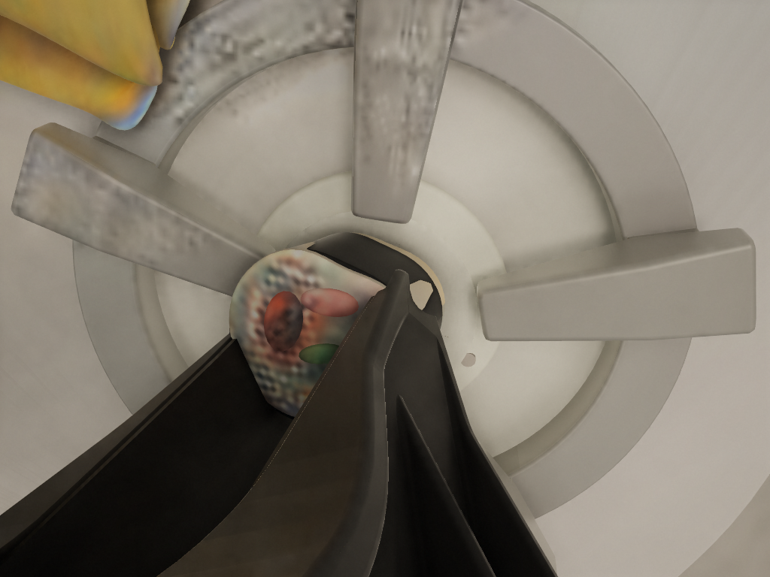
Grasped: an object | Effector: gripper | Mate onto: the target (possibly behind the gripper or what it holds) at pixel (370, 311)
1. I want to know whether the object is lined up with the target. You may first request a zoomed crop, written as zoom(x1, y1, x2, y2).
zoom(170, 130, 510, 470)
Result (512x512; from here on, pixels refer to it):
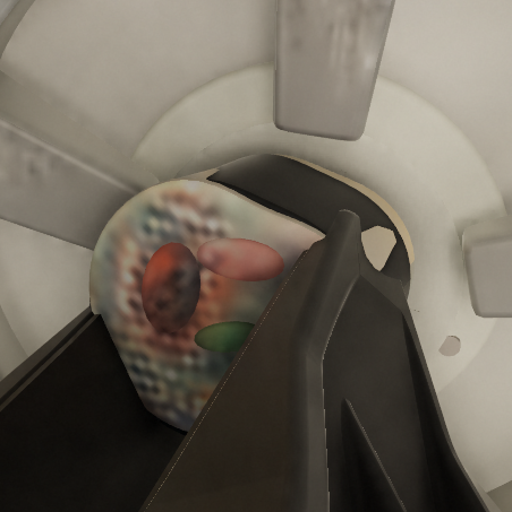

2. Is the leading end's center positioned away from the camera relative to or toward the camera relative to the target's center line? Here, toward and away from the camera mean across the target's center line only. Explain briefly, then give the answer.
Leading end at (299, 272), target at (302, 273)
Gap along the axis ≈ 4.0 mm
Pushed straight on, it lands at (303, 259)
Its miss has a component of 13.7 px toward the camera
Scale that way ≈ 6.68 px/mm
Offset = 13.7 / 6.68 = 2.1 mm
So: toward

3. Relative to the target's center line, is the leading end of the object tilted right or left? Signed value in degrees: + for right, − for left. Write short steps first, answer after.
Leading end at (299, 272)
20 mm back along its center line: (249, 335)
If it were straight, that would be at (276, 346)
The difference has a component of 29.9 px left
At about 8.7 px/mm, that's 29.9 / 8.7 = 3.4 mm
Its rear end leans asin(3.4 / 20) = 10° that way, so its leading end points right
So: 10

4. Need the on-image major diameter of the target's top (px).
318 px

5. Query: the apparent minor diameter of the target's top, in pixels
285 px

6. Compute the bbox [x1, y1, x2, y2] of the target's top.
[148, 121, 463, 409]

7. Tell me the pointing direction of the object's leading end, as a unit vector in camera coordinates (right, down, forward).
[0.27, -0.34, 0.90]

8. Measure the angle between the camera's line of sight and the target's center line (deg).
27°

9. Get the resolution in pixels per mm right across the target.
7.4

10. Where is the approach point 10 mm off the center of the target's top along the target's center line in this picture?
(292, 307)

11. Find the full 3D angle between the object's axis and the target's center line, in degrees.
10°
